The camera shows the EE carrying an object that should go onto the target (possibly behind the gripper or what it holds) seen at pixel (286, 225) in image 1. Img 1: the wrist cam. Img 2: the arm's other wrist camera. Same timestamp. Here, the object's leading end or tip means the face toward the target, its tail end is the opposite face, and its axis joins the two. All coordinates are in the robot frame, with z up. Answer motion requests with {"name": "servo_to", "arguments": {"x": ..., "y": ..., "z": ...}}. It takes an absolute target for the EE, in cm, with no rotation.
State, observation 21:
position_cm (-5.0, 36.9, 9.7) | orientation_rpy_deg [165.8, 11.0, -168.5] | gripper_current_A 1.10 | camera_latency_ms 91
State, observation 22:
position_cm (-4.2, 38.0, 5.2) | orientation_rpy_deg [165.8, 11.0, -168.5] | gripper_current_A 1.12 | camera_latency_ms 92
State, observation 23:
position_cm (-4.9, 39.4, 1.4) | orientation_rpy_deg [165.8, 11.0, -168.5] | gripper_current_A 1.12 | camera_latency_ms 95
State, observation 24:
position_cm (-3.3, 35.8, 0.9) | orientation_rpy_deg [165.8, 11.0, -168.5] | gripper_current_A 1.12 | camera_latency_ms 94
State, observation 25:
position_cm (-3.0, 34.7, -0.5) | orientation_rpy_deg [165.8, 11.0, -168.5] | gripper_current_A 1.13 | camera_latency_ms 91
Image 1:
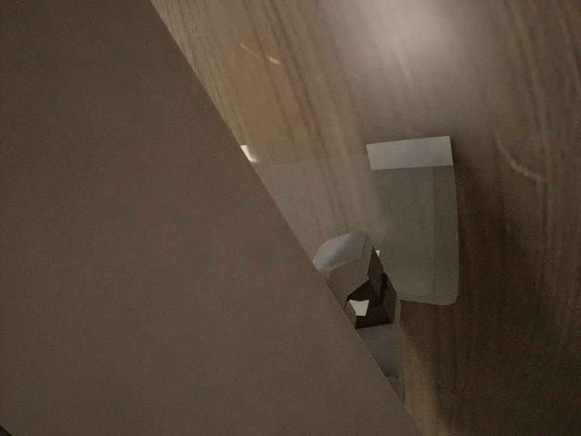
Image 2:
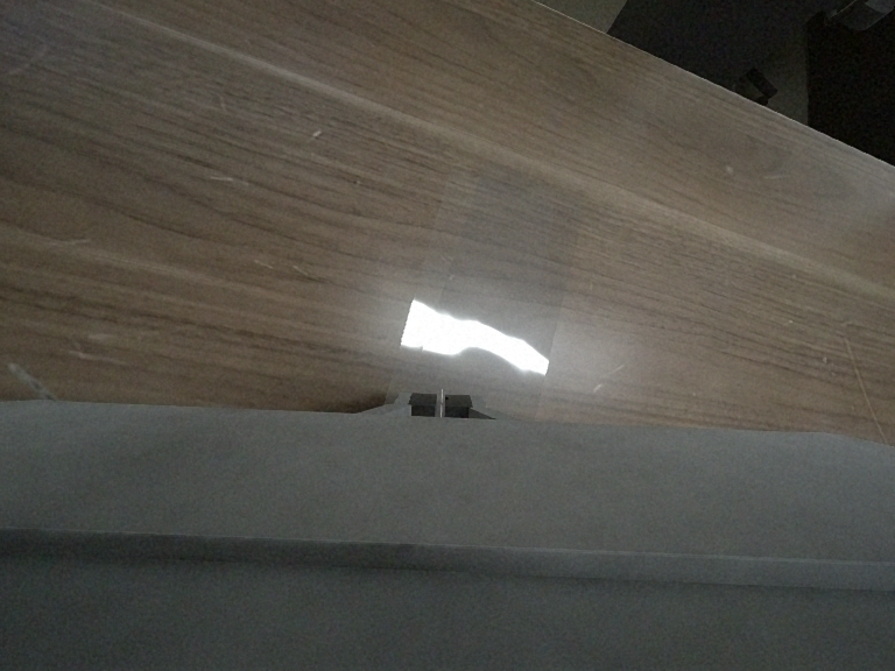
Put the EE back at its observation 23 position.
{"name": "servo_to", "arguments": {"x": -4.9, "y": 39.4, "z": 1.4}}

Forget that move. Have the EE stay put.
{"name": "servo_to", "arguments": {"x": -3.0, "y": 34.7, "z": -0.5}}

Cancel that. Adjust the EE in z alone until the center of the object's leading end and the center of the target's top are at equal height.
{"name": "servo_to", "arguments": {"x": -3.0, "y": 34.7, "z": -0.8}}
